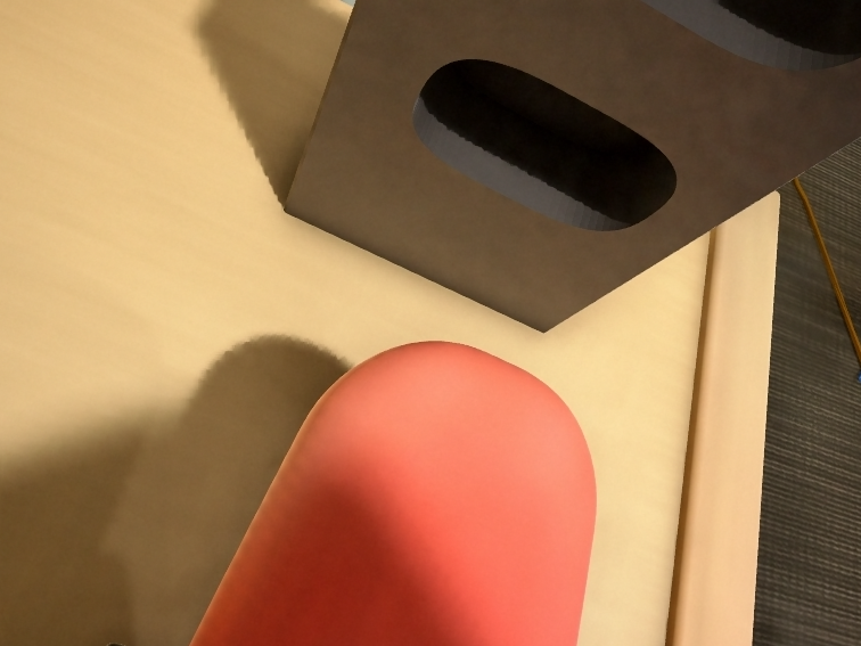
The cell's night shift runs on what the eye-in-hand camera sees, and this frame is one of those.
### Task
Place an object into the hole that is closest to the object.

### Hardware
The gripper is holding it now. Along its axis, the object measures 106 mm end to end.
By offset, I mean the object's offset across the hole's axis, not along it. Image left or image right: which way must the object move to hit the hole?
Image left

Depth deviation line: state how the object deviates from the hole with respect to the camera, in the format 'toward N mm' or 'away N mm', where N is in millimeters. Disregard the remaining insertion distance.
toward 3 mm
